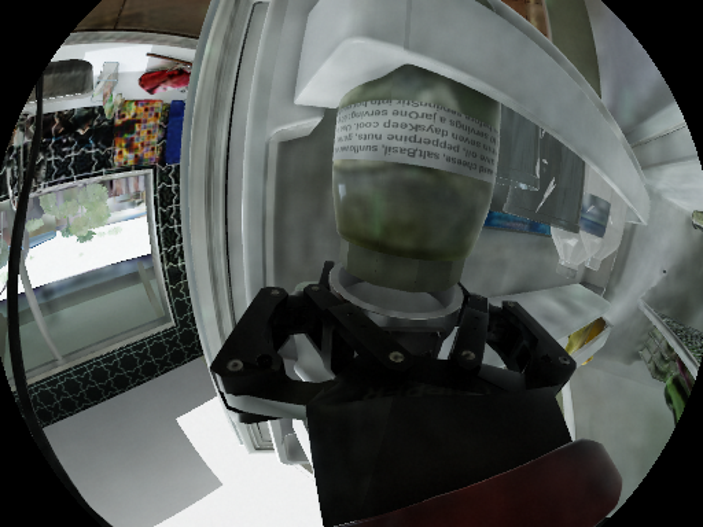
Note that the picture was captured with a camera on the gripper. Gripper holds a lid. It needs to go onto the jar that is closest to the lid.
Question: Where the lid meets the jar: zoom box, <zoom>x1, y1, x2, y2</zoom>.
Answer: <zoom>230, 170, 510, 450</zoom>
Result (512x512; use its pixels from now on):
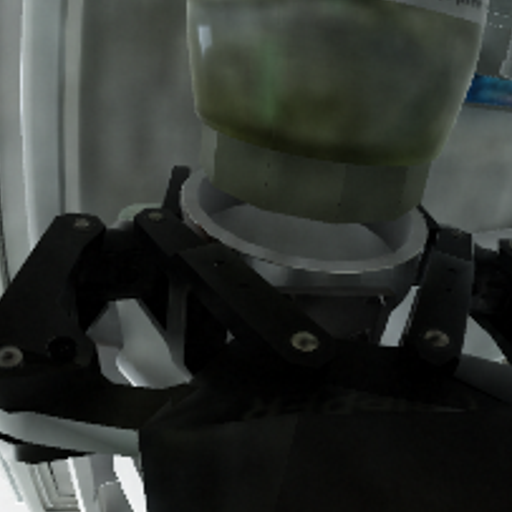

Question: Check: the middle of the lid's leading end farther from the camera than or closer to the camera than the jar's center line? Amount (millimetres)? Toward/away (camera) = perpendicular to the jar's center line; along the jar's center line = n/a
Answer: Hard to tell from this view: somewhere between 13.0 mm closer and 3.0 mm closer. A closer look or another angle would help.

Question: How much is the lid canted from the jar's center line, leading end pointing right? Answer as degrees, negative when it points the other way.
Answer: 0
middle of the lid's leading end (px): (307, 200)
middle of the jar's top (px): (311, 174)
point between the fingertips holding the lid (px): (285, 189)
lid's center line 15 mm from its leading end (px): (298, 243)
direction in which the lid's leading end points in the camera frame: [0.10, -0.92, -0.37]
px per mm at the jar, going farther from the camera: 1.1
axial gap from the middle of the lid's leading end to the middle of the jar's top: 6.2 mm
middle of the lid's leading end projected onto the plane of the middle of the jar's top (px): (310, 181)
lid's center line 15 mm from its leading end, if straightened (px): (298, 243)
